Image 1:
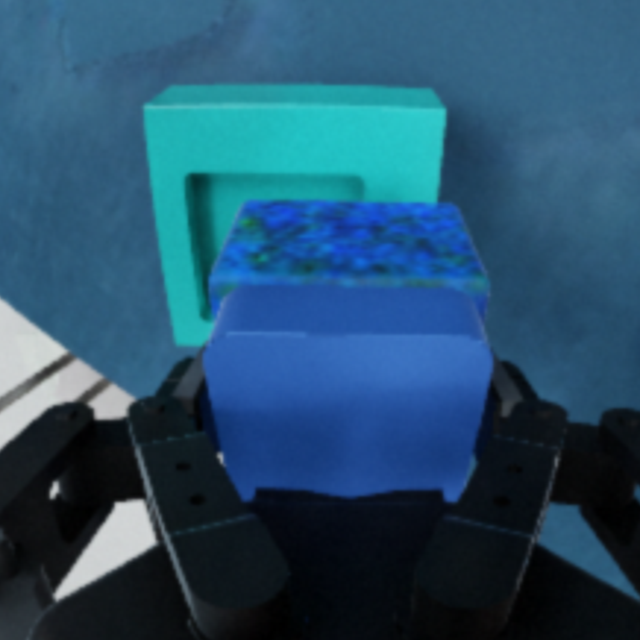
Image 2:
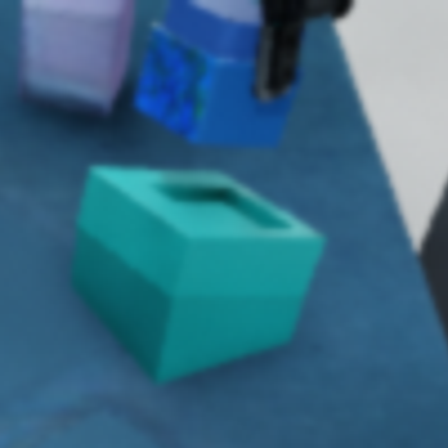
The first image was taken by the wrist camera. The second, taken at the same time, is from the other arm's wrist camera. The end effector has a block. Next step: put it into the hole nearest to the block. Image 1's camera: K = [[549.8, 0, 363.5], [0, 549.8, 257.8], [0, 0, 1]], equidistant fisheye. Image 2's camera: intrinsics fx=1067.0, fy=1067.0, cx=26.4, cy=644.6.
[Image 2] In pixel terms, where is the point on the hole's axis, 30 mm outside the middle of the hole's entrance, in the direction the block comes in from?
[237, 153]
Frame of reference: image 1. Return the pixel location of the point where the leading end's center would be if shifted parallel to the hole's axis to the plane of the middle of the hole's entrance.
[347, 242]
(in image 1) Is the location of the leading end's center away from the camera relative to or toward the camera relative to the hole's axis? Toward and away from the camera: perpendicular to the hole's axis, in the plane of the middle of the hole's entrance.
Toward
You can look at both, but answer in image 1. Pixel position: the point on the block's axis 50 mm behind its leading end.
[347, 407]
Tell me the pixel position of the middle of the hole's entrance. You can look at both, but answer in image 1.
[274, 254]
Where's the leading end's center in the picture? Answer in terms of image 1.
[348, 295]
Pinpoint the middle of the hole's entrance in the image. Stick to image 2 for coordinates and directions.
[221, 206]
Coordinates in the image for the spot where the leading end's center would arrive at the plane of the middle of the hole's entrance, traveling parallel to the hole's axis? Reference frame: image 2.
[187, 188]
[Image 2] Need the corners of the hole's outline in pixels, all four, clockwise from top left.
[147, 184], [229, 186], [295, 228], [211, 227]
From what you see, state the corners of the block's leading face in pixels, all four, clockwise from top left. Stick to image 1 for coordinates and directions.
[238, 199], [460, 203], [438, 373], [254, 371]
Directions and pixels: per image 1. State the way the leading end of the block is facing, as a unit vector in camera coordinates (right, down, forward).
[-0.02, -0.48, 0.88]
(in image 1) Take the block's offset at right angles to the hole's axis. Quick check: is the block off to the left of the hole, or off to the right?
It's off to the right.
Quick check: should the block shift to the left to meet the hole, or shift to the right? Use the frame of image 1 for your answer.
It should shift to the left.
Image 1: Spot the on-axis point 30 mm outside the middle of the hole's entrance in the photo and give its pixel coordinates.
[265, 298]
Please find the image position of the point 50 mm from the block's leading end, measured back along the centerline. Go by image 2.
[232, 31]
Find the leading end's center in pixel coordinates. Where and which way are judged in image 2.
[205, 126]
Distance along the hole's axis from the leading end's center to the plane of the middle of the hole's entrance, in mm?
35.9 mm
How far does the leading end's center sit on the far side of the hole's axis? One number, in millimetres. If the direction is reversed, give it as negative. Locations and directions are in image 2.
16.3
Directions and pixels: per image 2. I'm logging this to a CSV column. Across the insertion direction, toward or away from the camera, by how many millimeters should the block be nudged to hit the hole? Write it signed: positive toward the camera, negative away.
16.3
